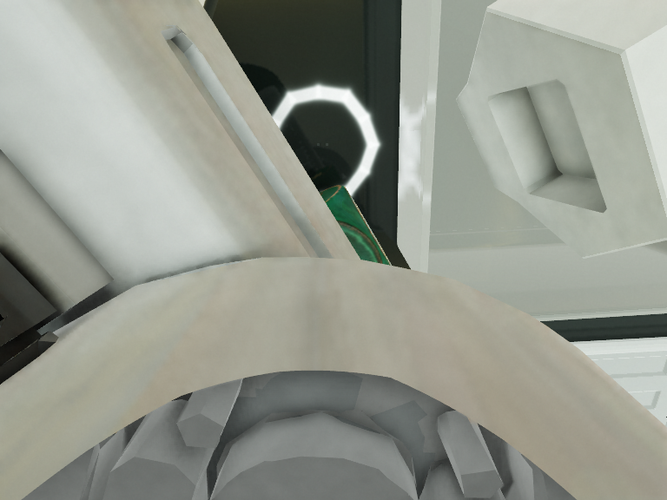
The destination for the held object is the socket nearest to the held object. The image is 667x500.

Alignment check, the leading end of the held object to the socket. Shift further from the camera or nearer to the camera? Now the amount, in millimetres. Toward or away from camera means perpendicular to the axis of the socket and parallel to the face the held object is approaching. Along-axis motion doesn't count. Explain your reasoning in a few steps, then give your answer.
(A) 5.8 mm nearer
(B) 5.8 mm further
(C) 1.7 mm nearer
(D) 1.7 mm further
Leading end at (371, 229), socket at (539, 148)
Gap along the axis ≈ 77.0 mm
Pushed straight in, it lands at (525, 139)
Its miss has a component of 7.2 px further from the camera
Scale that way ≈ 1.25 px/mm
Offset = 7.2 / 1.25 = 5.8 mm
Final answer: A

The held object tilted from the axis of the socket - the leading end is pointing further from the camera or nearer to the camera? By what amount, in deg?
0 degrees

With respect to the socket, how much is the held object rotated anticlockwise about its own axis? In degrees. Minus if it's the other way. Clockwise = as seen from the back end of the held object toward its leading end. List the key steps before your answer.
Across its leading end, its midline runs from (343, 184) to (395, 271)
Matched to the socket, that would run from (344, 184) to (395, 271)
So it's rolled about 1° anticlockwise
Final answer: 1

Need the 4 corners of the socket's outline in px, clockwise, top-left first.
(485, 96), (562, 77), (609, 215), (525, 193)

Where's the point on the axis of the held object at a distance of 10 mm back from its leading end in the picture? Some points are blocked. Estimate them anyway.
(352, 240)

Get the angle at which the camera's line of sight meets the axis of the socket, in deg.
63

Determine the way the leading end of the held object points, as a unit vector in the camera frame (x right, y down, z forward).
[0.85, -0.50, -0.13]

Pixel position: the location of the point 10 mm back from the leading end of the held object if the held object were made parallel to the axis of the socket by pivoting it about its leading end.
(352, 240)
